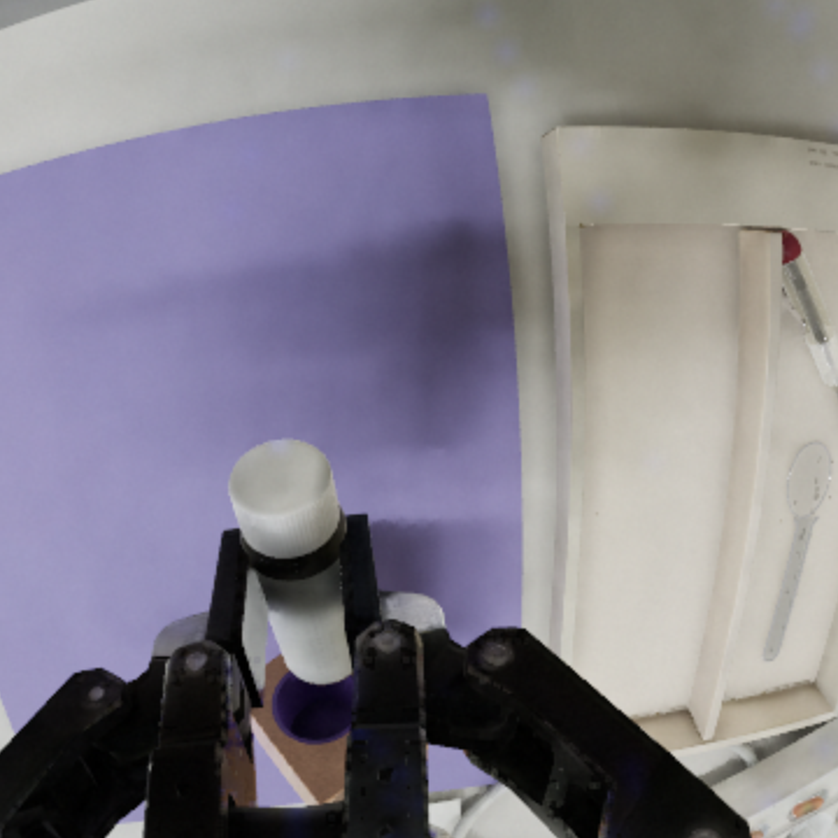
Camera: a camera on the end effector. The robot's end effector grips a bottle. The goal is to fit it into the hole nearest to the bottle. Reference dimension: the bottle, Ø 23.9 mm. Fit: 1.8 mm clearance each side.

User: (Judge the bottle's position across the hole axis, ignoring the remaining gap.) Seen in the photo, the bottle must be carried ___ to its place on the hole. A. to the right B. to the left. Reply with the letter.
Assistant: B
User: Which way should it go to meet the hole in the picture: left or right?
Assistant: Left
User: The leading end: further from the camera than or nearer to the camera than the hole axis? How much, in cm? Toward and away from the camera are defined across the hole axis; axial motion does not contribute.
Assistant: Further, 0.1 cm
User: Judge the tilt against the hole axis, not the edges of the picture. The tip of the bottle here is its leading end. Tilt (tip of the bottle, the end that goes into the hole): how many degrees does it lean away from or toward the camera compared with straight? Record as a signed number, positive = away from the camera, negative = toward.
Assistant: 3°
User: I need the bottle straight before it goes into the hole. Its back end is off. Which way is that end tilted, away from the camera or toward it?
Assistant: Toward the camera.
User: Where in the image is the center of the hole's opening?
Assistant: [317, 701]
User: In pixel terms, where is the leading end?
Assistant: [324, 650]
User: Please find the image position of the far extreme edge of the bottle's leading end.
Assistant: [315, 616]
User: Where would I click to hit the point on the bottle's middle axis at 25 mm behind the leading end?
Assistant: [313, 607]
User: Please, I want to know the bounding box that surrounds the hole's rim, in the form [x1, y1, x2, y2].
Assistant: [276, 664, 359, 739]
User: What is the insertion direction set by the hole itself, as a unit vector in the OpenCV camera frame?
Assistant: [0.17, 0.63, 0.76]
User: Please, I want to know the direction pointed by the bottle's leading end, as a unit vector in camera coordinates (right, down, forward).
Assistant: [0.17, 0.59, 0.79]
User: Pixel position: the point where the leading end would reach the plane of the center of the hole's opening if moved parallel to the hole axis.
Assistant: [335, 695]
